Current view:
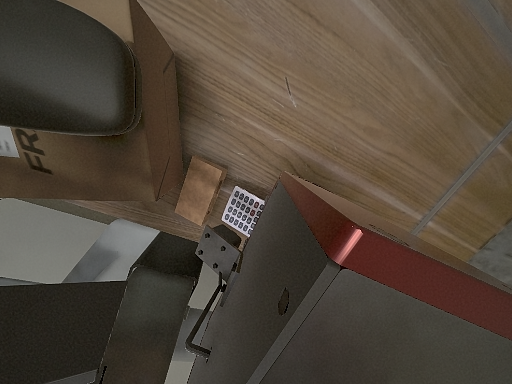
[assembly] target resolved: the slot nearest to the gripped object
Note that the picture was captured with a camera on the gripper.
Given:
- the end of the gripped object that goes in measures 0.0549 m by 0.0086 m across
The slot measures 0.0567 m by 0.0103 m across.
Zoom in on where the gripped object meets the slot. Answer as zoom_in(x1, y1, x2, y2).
zoom_in(190, 170, 290, 270)
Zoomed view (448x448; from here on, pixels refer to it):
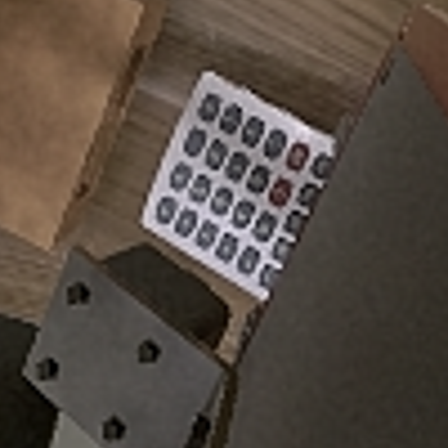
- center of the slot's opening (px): [111, 123]
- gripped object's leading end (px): [171, 145]
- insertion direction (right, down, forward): [-0.89, -0.44, 0.07]
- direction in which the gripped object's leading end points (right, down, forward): [-0.86, -0.46, 0.24]
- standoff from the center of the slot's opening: 20.4 mm
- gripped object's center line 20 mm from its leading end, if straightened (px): [228, 174]
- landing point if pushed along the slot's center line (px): [114, 116]
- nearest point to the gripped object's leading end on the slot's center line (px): [168, 152]

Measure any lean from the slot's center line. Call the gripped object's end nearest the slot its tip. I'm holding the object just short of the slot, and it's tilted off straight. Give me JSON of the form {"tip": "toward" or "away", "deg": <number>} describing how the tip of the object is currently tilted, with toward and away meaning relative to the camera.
{"tip": "away", "deg": 9}

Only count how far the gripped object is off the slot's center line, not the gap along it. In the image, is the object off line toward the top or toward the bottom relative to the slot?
Toward the top

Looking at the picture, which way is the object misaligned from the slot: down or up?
Up
